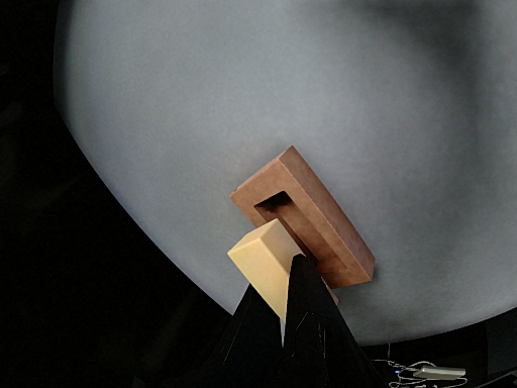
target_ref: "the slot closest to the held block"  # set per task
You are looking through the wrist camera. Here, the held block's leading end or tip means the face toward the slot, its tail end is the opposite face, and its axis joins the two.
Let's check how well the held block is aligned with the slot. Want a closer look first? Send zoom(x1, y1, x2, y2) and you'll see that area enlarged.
zoom(200, 130, 410, 340)
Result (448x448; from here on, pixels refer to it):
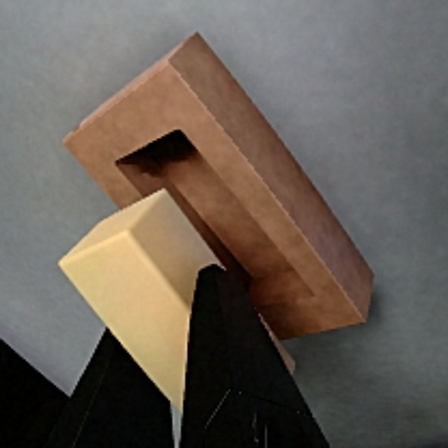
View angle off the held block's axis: 41 degrees
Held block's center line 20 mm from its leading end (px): (173, 345)
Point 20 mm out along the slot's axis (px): (189, 284)
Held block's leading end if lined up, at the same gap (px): (192, 280)

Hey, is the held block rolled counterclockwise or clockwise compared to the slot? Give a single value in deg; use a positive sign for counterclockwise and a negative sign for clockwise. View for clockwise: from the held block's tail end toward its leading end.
1

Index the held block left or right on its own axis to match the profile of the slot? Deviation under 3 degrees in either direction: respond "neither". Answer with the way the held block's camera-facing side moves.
neither

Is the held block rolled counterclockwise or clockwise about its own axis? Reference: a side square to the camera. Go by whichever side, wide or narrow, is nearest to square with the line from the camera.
Clockwise

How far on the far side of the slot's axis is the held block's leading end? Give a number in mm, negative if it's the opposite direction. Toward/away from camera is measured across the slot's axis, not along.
3.8
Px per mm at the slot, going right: 3.6
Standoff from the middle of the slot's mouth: 18.4 mm
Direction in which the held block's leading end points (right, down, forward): [0.43, -0.31, 0.85]
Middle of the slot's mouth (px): (217, 231)
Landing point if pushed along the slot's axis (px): (225, 246)

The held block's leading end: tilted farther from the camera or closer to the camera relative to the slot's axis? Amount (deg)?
Farther, 14 degrees

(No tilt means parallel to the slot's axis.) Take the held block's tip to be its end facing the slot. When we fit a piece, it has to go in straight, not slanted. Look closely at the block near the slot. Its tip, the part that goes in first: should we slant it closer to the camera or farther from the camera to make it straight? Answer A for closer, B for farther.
A
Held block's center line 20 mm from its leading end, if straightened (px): (168, 357)
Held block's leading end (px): (201, 294)
